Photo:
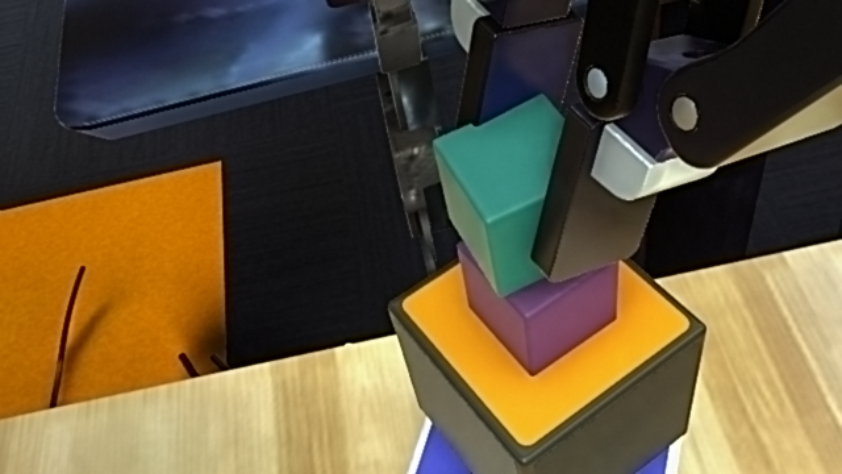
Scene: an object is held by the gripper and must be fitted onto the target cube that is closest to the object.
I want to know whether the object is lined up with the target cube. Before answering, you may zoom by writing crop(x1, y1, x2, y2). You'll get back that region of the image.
crop(340, 70, 690, 420)
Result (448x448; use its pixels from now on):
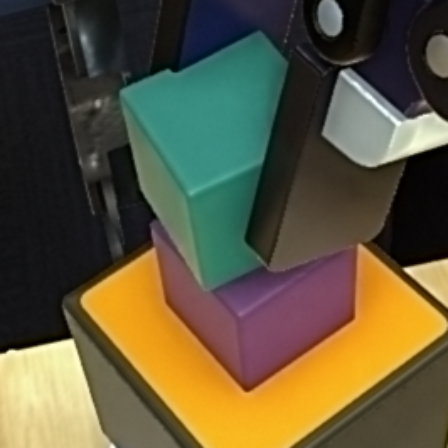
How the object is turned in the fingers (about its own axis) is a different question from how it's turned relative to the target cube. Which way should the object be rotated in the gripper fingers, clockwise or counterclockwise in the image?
Counterclockwise
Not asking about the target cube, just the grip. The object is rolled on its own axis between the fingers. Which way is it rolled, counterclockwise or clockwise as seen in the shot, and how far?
Clockwise, 5°
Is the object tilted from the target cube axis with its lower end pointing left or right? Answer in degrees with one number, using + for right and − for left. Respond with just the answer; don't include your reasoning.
1
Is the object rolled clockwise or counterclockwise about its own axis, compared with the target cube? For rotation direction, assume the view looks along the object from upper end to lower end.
Clockwise
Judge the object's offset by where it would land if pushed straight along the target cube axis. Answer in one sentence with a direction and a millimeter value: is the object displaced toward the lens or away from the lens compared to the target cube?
It is displaced 3 mm away from the lens.
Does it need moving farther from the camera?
No.
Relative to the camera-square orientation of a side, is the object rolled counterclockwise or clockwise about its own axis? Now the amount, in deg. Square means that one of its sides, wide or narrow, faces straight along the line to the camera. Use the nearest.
Counterclockwise, 22°
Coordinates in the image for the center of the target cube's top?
(252, 228)
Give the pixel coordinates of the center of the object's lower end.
(238, 209)
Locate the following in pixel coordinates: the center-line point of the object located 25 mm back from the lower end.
(225, 107)
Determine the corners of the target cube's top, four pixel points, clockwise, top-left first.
(146, 220), (264, 147), (362, 235), (238, 318)
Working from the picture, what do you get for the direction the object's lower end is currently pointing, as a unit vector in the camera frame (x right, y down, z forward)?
[0.17, 0.61, 0.77]
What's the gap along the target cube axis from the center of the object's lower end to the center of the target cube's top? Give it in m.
0.001 m
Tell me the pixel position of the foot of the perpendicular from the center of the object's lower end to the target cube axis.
(251, 223)
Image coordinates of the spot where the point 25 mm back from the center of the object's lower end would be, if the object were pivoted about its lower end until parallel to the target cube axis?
(229, 106)
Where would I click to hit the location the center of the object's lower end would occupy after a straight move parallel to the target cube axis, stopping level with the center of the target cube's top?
(239, 214)
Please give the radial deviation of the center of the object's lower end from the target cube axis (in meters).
0.004 m
